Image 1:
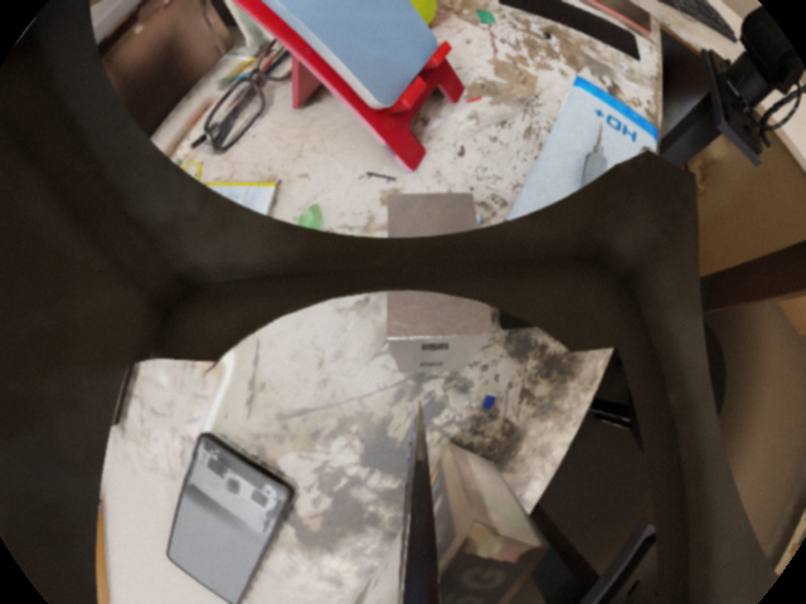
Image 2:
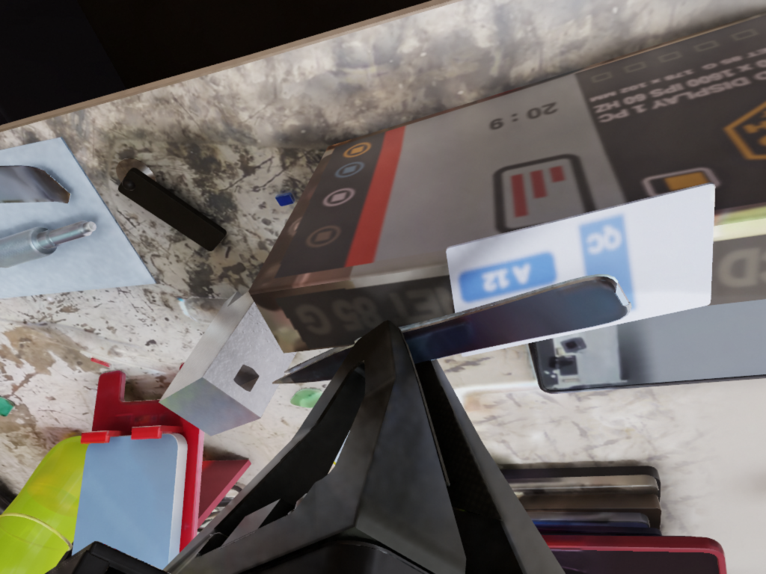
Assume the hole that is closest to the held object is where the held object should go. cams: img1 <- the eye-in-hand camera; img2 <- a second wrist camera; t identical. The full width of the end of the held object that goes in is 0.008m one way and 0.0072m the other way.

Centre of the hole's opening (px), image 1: (435, 347)
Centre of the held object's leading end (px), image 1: (416, 403)
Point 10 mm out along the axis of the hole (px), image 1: (437, 377)
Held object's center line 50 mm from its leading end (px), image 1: (418, 562)
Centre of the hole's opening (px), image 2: (246, 377)
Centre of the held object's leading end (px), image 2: (278, 377)
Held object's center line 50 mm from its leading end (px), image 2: (342, 361)
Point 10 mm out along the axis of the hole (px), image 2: (257, 372)
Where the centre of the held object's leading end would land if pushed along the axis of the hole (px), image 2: (258, 386)
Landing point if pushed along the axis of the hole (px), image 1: (415, 347)

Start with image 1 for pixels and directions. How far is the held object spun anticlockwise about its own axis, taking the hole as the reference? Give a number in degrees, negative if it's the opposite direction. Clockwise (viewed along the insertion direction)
-16.5

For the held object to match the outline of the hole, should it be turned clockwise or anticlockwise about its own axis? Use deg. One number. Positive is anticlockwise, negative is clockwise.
16.5

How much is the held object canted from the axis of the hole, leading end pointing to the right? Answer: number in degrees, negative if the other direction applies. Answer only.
-0.1

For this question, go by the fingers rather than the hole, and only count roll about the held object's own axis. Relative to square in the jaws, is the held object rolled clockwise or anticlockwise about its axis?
Clockwise

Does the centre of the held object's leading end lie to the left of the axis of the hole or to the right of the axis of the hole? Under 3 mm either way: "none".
Left

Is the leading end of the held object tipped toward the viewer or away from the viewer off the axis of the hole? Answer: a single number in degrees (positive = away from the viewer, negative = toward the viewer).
8.1

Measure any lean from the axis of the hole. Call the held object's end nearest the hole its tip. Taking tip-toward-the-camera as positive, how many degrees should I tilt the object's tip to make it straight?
8.1 degrees
